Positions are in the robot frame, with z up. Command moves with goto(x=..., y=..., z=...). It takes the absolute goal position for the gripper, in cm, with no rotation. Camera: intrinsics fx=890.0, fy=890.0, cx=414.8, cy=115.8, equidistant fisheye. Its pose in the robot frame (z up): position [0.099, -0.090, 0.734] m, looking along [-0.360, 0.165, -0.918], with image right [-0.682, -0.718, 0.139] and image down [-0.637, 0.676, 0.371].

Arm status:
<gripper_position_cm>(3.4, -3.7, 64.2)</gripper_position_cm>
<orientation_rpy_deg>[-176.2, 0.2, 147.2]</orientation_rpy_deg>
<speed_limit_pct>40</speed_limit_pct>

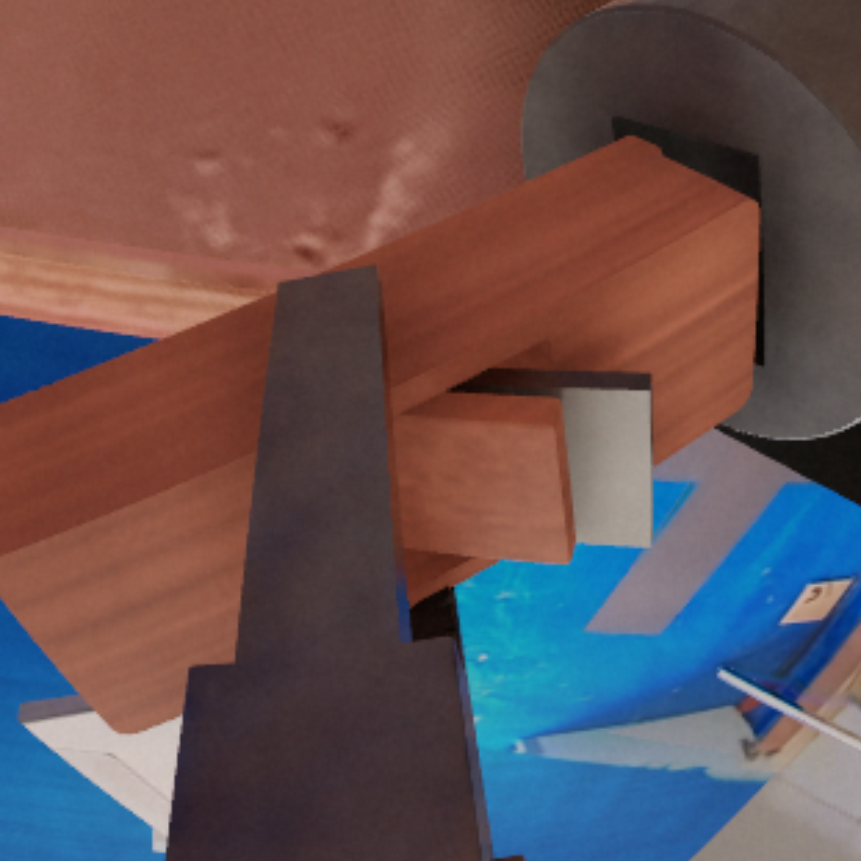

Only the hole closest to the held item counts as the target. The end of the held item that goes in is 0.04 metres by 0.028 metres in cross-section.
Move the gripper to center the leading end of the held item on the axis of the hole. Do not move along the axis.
goto(x=3.5, y=-3.5, z=63.8)
